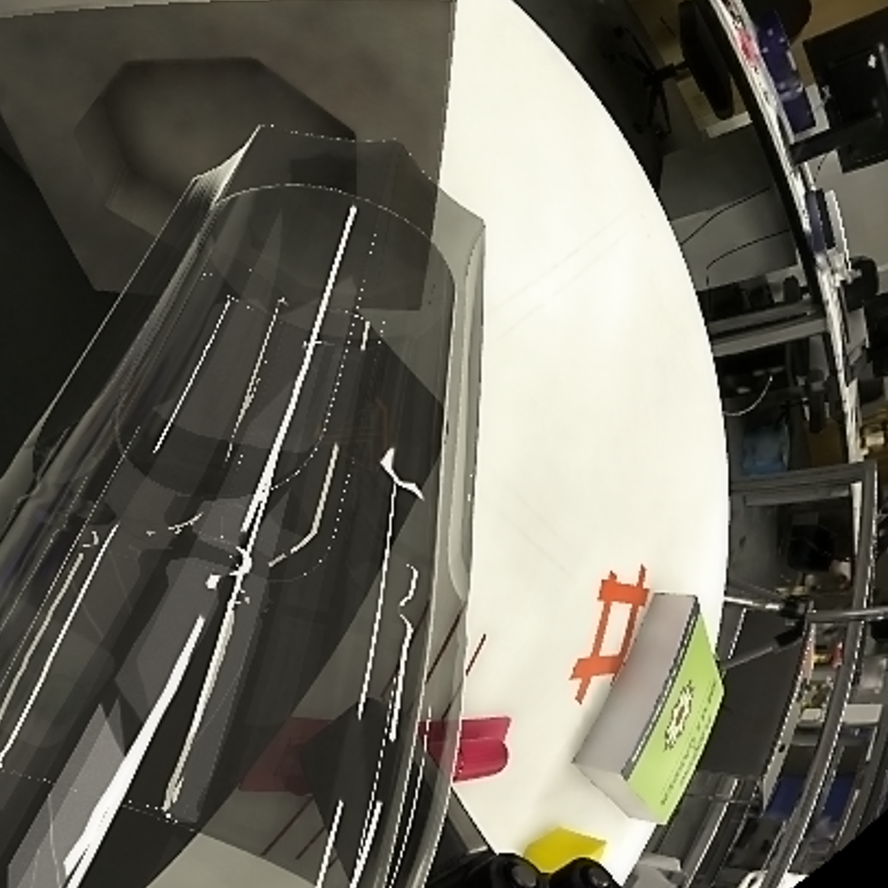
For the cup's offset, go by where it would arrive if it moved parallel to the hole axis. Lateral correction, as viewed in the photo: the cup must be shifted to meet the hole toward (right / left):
Left

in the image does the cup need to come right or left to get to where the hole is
left

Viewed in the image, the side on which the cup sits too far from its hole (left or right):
Right

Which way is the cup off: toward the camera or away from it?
Toward the camera, 5.2 mm.

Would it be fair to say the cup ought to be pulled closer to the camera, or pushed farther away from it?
pushed

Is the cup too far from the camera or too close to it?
Too close to the camera, by 5.2 mm.

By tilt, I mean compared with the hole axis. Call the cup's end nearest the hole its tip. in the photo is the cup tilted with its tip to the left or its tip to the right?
right

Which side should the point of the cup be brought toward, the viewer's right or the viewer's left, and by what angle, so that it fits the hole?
The viewer's left, 9°

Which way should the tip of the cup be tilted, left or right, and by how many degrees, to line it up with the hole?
Left, 9 degrees
